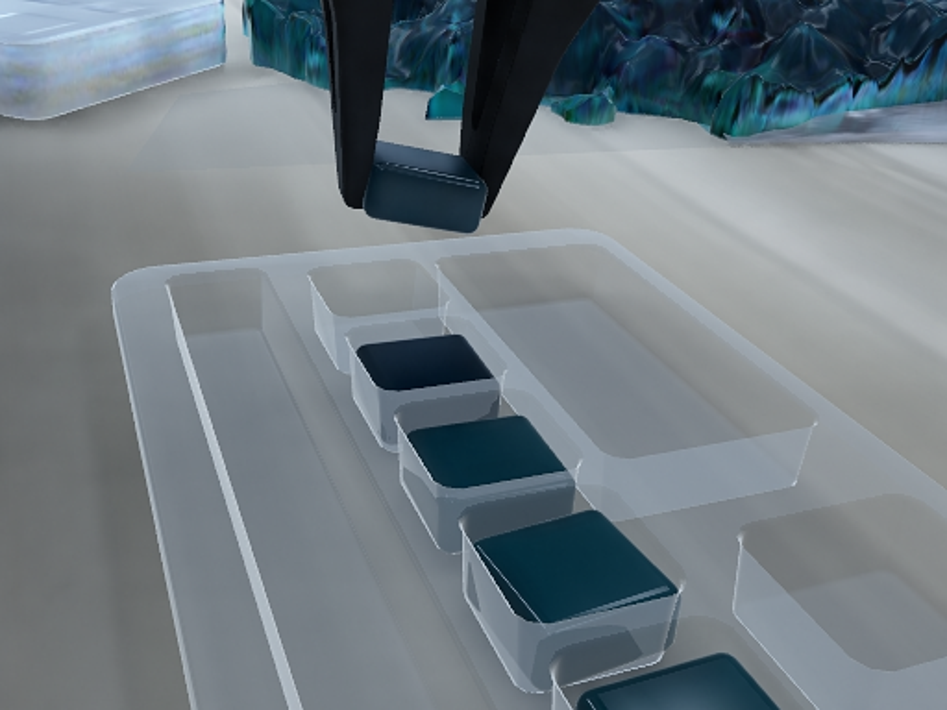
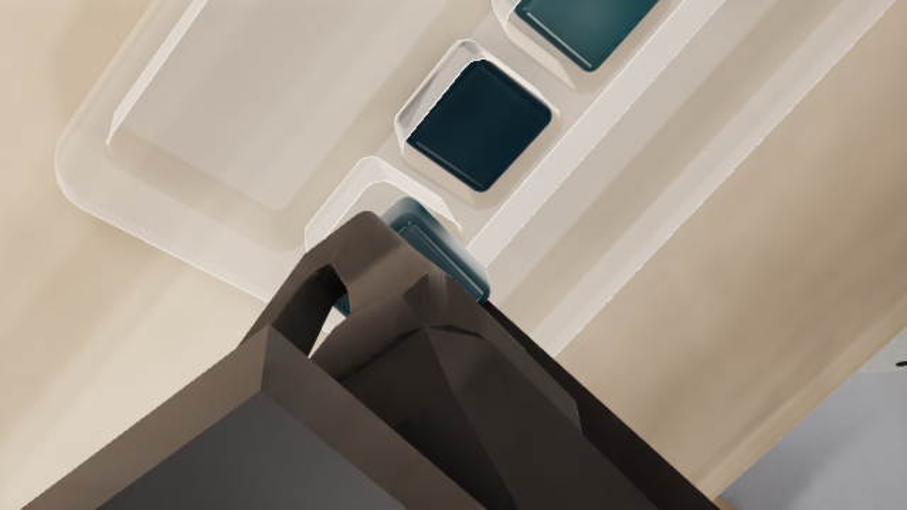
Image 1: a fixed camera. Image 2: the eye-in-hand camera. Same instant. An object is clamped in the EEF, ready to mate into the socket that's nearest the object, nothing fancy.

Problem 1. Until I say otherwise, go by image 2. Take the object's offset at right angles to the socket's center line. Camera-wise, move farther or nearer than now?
Farther
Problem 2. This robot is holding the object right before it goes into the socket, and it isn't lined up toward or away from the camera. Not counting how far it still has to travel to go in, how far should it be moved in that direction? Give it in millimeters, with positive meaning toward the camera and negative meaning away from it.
-6.9 mm
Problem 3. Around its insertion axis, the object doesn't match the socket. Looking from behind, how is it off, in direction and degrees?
Clockwise by 9°
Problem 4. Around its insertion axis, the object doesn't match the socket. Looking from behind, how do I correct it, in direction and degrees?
Counter-clockwise by 9°
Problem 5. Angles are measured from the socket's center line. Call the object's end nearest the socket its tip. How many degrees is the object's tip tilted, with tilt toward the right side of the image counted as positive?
8°
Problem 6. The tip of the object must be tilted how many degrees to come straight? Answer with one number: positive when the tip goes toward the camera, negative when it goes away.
+9°
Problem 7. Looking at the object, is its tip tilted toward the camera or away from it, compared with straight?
away
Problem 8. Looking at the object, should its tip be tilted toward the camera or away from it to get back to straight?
toward
